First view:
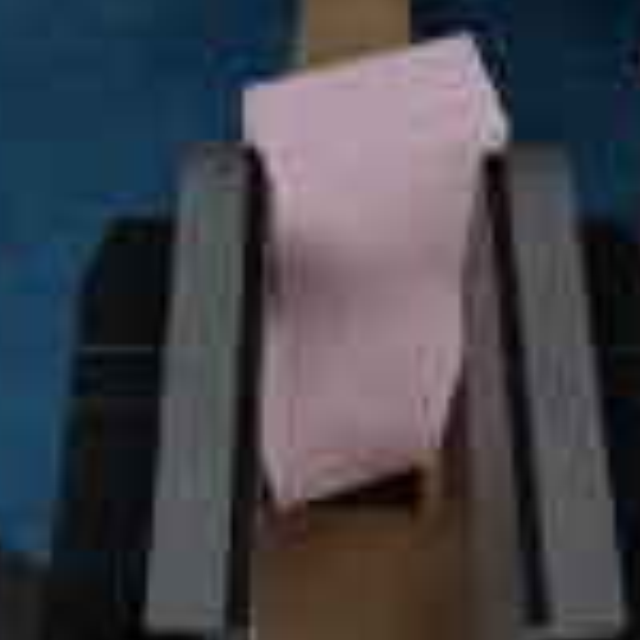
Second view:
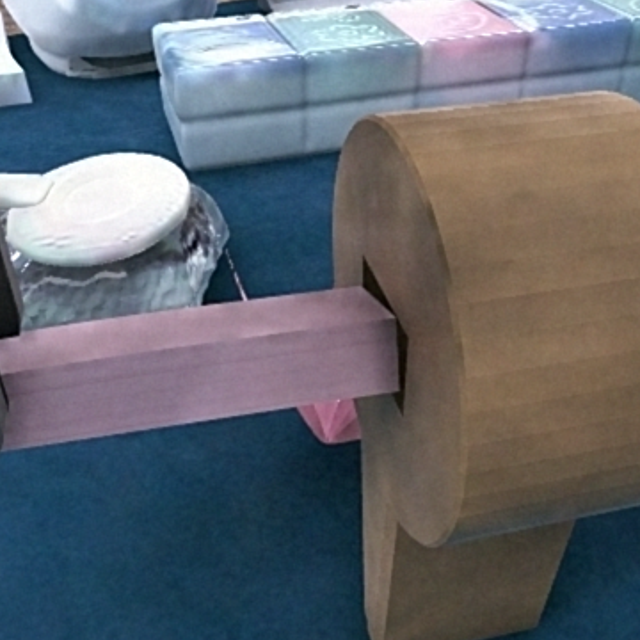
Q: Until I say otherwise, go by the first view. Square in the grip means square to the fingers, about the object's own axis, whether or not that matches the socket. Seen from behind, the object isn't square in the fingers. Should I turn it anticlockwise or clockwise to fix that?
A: clockwise
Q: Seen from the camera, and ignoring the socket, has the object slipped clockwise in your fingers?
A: No
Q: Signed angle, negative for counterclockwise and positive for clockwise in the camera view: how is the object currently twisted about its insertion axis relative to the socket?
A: -19°
